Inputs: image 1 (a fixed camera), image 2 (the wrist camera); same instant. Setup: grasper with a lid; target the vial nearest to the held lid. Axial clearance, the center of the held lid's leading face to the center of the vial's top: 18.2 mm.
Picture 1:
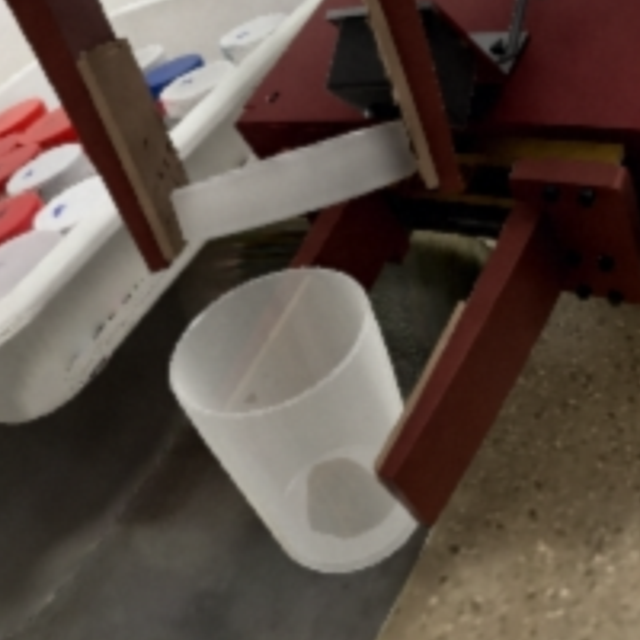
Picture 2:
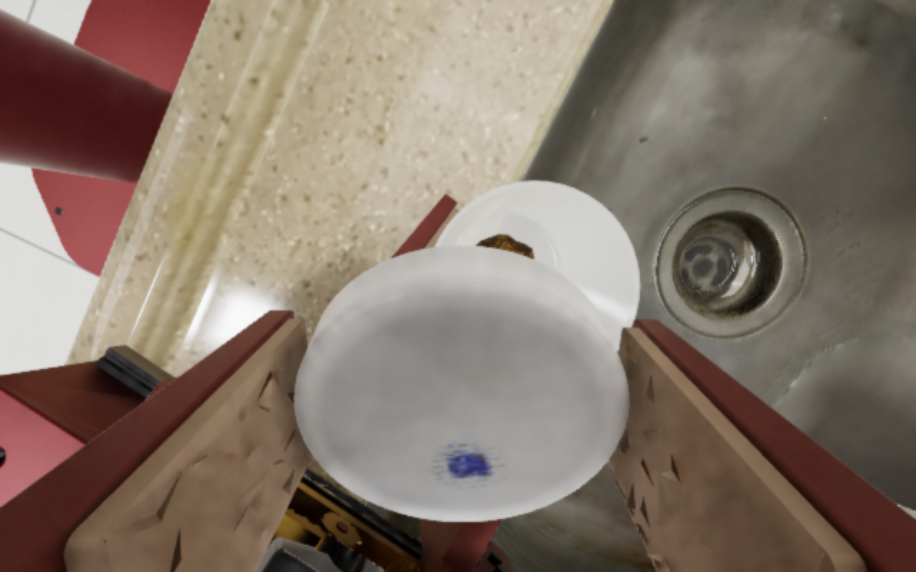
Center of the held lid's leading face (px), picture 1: (301, 202)
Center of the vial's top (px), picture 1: (265, 334)
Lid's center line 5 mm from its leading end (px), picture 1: (292, 175)
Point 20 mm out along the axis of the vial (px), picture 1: (222, 248)
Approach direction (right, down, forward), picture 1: [0.44, 0.72, 0.54]
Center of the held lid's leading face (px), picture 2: (461, 378)
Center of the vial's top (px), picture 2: (533, 290)
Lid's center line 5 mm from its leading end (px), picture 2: (461, 403)
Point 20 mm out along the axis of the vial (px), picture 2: (557, 308)
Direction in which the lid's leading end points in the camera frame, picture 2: [0.01, -0.51, 0.86]
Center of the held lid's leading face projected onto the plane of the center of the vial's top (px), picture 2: (460, 347)
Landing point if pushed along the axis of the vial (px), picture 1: (334, 281)
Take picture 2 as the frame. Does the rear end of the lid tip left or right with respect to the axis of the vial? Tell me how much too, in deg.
0 deg
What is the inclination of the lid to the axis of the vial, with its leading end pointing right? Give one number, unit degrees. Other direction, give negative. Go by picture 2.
0
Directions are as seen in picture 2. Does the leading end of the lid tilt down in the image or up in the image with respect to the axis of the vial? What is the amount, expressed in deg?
24 deg up
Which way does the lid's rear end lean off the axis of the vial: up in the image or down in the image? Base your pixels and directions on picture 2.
Down
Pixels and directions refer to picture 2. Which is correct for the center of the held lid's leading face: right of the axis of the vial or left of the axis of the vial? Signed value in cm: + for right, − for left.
-1.34
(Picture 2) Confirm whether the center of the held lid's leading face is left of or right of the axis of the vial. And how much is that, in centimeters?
1.34 cm left
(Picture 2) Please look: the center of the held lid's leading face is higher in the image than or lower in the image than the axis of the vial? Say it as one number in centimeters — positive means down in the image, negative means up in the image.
1.07
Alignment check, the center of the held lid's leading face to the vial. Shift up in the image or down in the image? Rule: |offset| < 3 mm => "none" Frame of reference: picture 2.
Up
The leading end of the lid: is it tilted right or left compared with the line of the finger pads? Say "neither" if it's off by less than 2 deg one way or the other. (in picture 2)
neither
